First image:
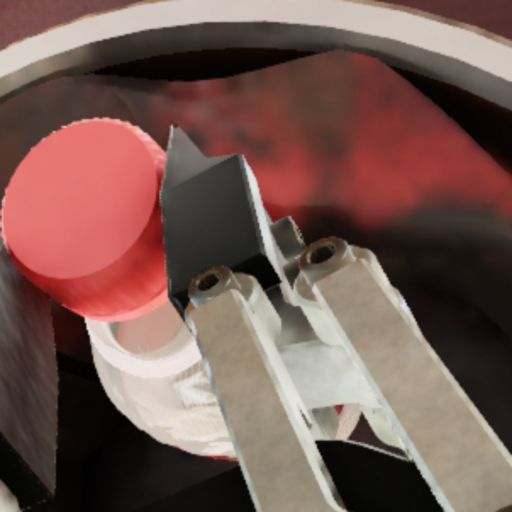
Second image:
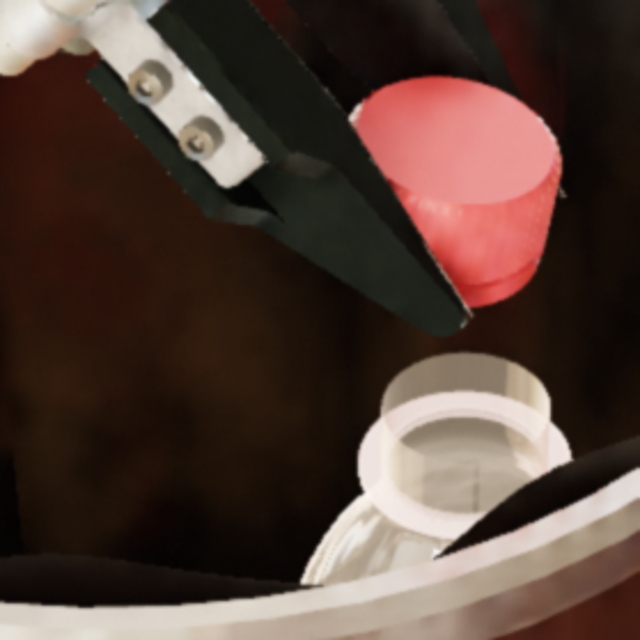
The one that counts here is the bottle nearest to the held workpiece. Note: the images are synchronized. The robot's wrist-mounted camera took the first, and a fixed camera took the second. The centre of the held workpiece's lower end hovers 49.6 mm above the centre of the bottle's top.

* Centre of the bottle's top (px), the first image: (152, 303)
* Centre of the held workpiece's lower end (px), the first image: (121, 237)
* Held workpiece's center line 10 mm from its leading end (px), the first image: (97, 215)
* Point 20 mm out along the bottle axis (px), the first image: (123, 285)
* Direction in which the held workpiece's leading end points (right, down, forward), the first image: [0.42, 0.39, 0.82]
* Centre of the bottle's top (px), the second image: (464, 459)
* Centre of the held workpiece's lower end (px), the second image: (433, 235)
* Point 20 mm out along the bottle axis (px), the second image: (467, 360)
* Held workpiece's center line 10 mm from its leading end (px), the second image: (445, 181)
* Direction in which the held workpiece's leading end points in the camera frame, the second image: [-0.09, 0.69, 0.72]
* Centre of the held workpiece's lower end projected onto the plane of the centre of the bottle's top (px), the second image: (429, 494)
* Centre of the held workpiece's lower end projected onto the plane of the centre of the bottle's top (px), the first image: (192, 291)
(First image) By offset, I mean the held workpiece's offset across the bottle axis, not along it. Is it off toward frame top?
Yes
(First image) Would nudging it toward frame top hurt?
Yes
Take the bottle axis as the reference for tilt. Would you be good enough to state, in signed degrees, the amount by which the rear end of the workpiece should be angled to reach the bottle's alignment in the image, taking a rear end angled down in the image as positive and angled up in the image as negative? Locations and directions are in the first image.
+8°
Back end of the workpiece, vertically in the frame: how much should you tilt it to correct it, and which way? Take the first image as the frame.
8°, down
